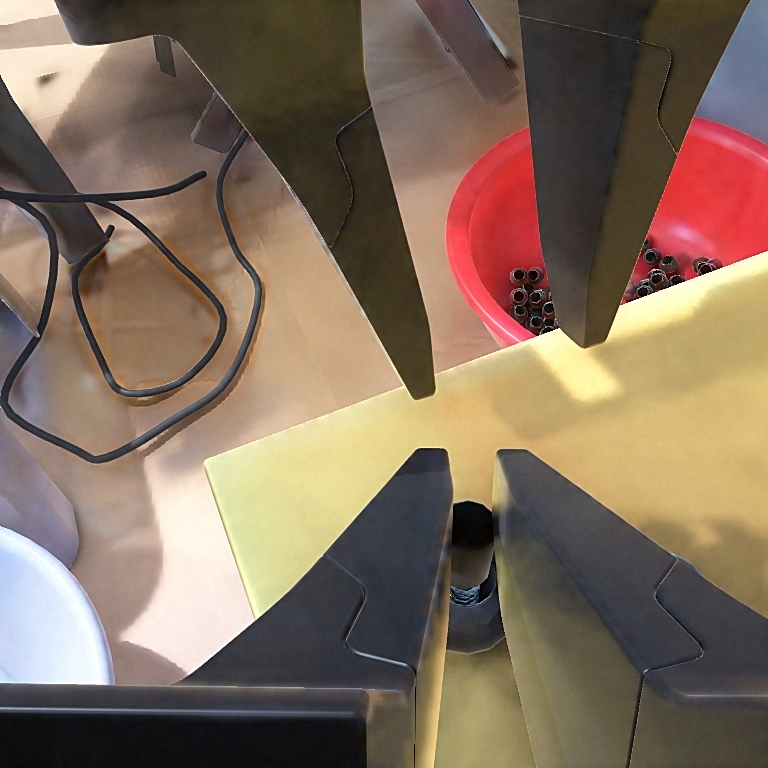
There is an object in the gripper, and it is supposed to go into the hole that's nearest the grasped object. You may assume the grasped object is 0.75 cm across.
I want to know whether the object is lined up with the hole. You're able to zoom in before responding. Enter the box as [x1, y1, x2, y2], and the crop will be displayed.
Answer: [390, 480, 540, 630]
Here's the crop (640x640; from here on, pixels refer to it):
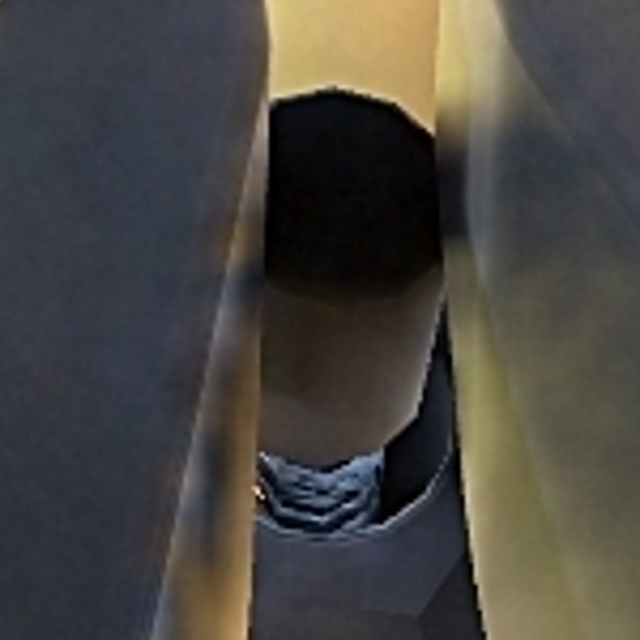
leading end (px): (312, 365)
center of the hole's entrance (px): (322, 405)
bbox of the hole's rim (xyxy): [192, 284, 451, 533]
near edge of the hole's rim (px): (314, 532)
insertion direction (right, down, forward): [0.05, 0.58, 0.81]
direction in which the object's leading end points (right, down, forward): [0.01, 0.61, 0.79]
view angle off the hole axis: 23°
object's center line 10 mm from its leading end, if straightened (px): (320, 238)
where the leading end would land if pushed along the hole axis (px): (309, 414)

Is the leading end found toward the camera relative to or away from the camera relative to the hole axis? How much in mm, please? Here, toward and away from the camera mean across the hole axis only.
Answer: 0 mm

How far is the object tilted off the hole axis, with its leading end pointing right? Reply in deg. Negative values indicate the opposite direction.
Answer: -2

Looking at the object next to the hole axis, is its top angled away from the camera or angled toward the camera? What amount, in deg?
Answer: away, 2°

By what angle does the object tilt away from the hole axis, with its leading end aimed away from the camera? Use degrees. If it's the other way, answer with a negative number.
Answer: -2
